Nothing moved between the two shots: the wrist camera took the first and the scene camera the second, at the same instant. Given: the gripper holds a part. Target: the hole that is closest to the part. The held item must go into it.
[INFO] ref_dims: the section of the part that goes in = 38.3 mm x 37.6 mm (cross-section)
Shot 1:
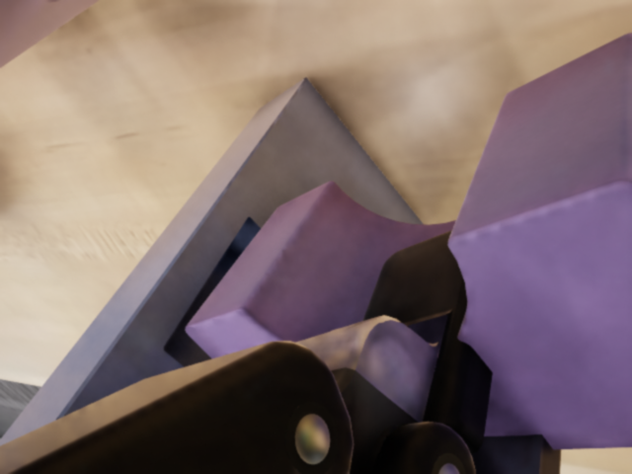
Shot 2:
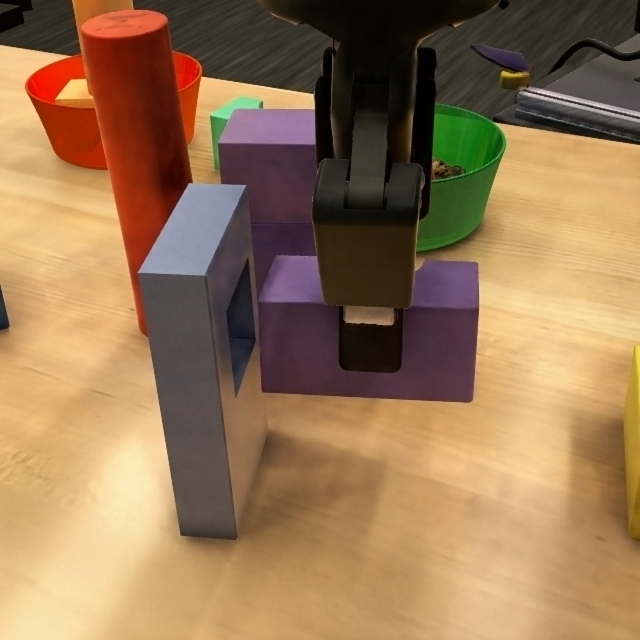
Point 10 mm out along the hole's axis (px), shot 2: (268, 328)
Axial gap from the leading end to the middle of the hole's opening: 9.4 mm
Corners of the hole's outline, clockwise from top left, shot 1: (248, 215), (346, 317), (290, 455), (162, 348)
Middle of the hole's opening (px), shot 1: (268, 330)
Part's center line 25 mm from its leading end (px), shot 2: (334, 325)
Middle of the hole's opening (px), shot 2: (242, 327)
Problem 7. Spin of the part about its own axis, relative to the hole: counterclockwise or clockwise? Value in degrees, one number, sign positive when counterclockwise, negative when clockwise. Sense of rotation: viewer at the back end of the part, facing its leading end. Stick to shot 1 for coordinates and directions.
-5
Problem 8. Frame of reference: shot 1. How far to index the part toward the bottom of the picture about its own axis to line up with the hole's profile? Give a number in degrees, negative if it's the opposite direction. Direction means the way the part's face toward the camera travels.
5
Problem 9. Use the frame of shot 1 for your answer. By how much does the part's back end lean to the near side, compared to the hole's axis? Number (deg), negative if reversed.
0
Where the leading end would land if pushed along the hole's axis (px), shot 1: (261, 332)
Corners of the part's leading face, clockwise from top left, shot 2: (273, 254), (277, 342), (260, 393), (255, 300)
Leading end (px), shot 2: (267, 322)
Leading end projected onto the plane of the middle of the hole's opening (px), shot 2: (242, 321)
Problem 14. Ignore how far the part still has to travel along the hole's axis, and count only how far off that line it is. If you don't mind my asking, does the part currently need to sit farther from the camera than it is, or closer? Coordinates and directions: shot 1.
farther
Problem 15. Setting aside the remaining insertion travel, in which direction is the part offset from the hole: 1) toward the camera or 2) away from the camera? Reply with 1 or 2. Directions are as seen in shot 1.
1
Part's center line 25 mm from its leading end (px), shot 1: (379, 300)
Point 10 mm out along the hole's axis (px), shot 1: (298, 323)
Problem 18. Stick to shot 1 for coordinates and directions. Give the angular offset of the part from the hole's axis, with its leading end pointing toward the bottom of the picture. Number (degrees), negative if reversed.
1
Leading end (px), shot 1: (289, 325)
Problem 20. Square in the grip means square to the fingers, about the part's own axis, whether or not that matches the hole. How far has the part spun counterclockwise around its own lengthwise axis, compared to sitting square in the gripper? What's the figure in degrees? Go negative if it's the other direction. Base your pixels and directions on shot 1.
-5
